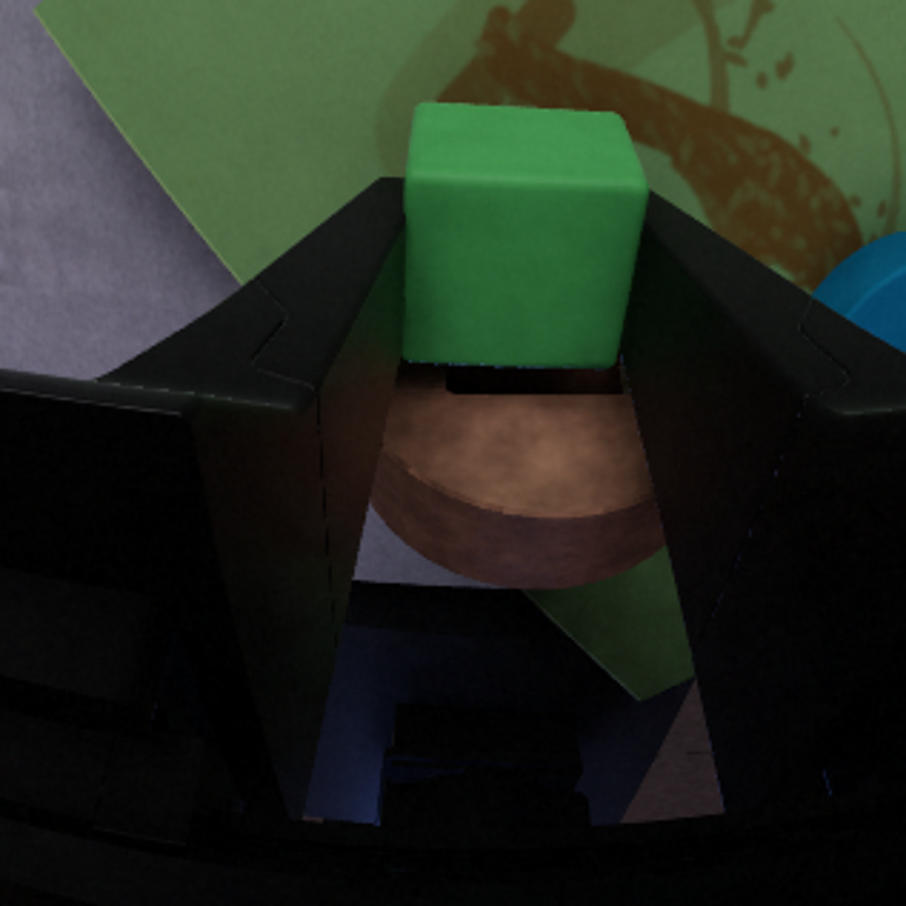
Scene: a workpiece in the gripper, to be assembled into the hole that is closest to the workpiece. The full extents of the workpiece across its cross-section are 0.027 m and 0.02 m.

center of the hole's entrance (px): [545, 337]
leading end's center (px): [505, 321]
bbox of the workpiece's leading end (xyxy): [398, 273, 616, 373]
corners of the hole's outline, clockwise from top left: [448, 283], [632, 285], [652, 394], [445, 393]
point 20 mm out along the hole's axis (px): [559, 231]
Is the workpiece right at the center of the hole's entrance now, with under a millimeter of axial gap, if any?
no
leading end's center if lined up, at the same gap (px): [549, 306]
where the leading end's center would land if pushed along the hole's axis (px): [503, 351]
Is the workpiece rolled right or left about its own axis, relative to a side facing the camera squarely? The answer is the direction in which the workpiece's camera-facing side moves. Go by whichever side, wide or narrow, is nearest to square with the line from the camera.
right
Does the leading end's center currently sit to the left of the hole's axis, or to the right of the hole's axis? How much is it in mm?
5.7 mm left
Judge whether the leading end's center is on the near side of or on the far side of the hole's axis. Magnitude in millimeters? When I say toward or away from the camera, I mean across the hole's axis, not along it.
3.5 mm to the near side
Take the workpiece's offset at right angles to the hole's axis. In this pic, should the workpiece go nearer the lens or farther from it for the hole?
Farther
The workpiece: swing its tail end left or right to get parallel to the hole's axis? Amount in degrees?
1 deg left
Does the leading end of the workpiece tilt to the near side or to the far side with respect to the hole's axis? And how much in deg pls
10 deg to the near side
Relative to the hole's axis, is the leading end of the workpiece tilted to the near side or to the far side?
near side
